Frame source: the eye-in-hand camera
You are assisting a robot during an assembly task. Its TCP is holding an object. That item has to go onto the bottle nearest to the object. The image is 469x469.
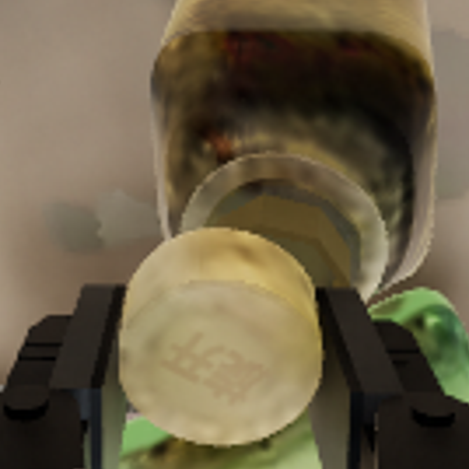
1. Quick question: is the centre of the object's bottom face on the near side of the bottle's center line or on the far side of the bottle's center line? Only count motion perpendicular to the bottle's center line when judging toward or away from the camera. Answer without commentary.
Far side
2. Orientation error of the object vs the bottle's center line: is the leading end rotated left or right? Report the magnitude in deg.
9° left
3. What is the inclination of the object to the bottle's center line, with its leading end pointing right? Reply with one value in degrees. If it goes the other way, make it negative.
-9
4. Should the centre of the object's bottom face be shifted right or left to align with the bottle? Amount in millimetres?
8 mm right
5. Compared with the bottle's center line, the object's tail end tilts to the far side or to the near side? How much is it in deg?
2° to the near side
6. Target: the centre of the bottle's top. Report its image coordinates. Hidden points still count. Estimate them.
(272, 293)
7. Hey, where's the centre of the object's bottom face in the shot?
(219, 309)
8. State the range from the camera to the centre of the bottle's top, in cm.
16.0 cm
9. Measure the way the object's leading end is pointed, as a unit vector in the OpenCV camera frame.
[-0.01, -0.36, 0.93]
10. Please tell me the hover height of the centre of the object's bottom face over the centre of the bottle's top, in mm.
6
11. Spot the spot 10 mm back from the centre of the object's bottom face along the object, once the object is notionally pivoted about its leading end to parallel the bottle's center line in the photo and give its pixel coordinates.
(211, 347)
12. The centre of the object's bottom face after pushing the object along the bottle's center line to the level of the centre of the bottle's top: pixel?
(224, 289)
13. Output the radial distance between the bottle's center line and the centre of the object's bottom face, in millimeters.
8
